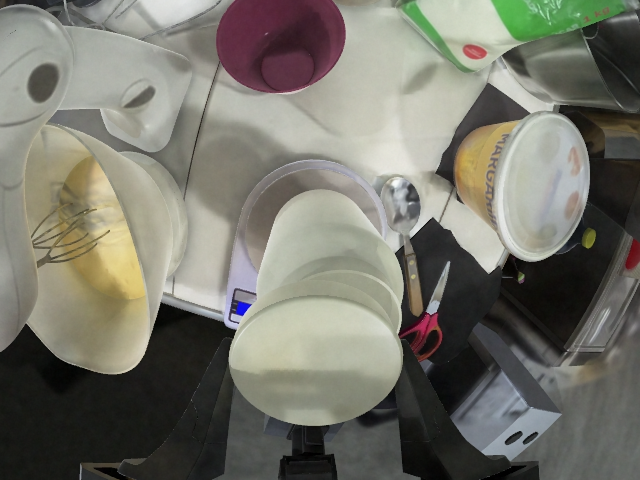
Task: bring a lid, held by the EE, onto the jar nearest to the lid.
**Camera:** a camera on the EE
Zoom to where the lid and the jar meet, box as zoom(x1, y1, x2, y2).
zoom(170, 190, 450, 470)
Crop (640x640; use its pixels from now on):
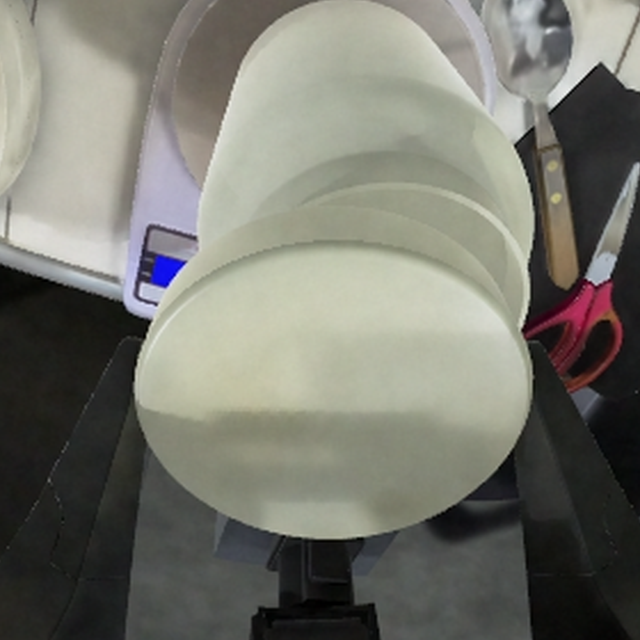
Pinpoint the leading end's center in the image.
(333, 374)
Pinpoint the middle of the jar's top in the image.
(383, 319)
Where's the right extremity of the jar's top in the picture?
(531, 294)
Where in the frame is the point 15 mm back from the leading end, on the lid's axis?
(335, 421)
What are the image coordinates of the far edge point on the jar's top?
(393, 420)
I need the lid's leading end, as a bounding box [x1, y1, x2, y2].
[149, 207, 513, 493]
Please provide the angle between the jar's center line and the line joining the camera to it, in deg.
39°
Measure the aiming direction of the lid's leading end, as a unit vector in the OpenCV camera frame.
[-0.04, -0.26, 0.96]
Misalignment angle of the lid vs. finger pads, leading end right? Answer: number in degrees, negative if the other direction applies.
0
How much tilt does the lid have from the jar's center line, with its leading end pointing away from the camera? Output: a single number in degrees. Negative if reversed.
5
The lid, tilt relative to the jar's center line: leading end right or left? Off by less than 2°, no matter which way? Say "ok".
ok
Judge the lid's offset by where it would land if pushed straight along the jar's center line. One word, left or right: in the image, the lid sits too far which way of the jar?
left
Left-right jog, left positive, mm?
-12.6 mm
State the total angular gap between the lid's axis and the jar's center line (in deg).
5°
